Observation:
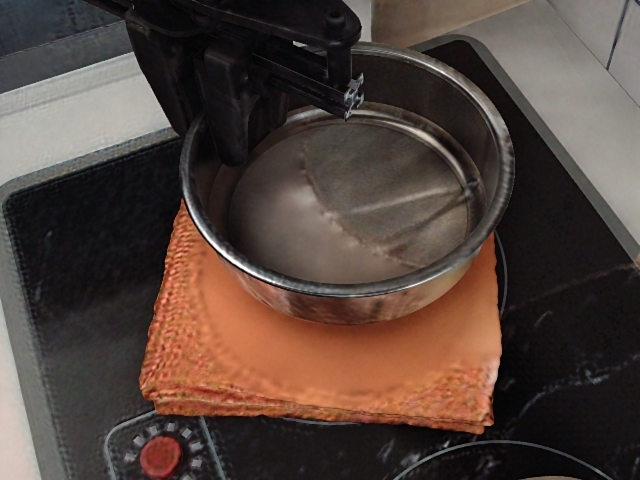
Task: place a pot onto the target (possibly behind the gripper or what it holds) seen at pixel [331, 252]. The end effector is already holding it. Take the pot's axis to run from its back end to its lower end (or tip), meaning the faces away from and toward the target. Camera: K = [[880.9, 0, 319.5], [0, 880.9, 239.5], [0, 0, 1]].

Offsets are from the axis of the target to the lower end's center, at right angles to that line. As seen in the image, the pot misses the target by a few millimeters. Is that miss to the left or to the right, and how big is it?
To the right, 6 mm
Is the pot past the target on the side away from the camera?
Yes
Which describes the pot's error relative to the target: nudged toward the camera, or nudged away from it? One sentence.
It's nudged away from the camera.
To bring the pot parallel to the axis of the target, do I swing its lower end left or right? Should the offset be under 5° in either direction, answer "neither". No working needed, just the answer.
neither
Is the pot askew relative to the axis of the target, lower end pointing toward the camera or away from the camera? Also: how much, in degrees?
toward, 0.3°
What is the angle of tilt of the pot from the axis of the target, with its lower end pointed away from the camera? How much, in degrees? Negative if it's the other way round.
-0.3
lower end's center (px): [347, 212]
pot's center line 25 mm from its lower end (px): [345, 162]
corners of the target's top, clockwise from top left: [198, 120], [498, 133], [502, 423], [130, 395]
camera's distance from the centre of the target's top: 28.1 cm
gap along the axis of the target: 2 mm
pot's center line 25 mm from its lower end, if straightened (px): [344, 163]
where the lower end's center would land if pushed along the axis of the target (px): [347, 217]
